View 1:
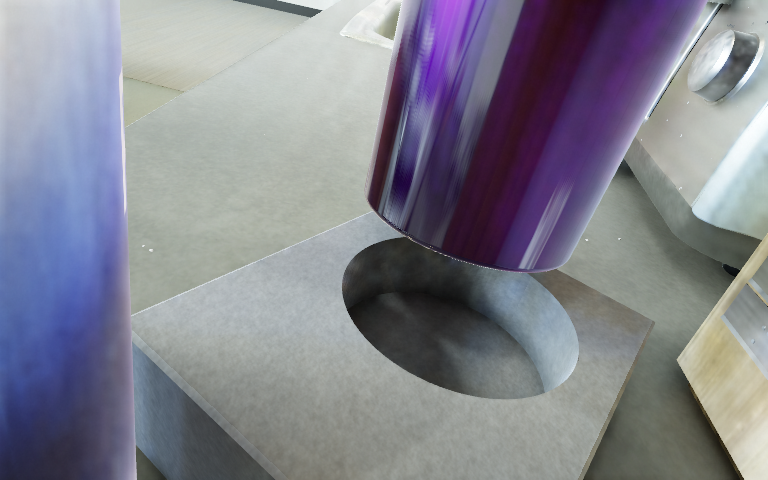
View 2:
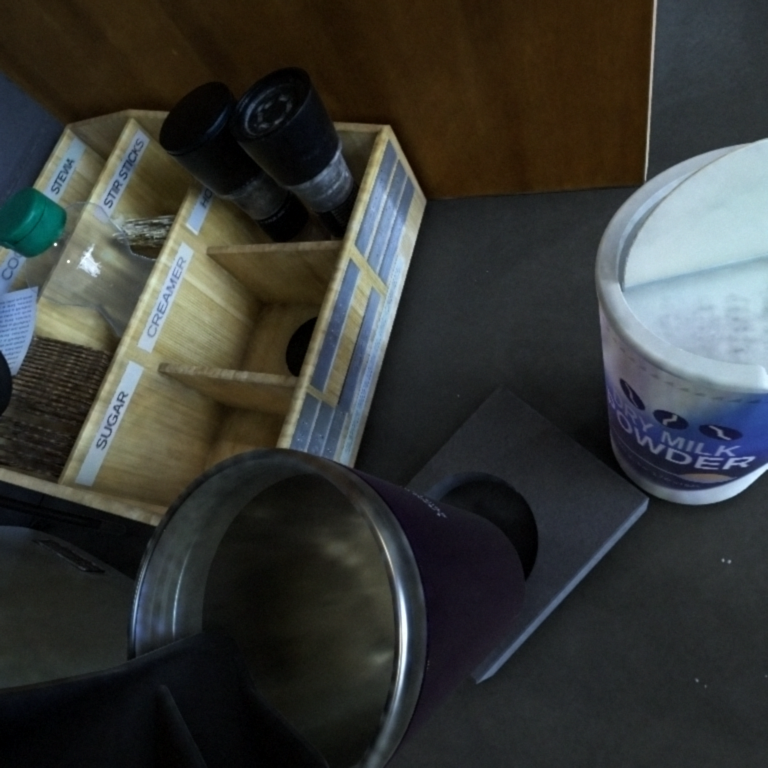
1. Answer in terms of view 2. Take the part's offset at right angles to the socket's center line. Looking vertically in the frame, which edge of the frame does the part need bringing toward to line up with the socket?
The top edge
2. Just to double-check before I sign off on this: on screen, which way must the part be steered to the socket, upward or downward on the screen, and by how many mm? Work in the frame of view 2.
Upward, 22.9 mm
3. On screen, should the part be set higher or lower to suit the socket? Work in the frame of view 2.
higher
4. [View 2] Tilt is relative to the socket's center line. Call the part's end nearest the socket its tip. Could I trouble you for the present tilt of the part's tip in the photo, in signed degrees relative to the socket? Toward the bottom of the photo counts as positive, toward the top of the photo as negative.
-6°
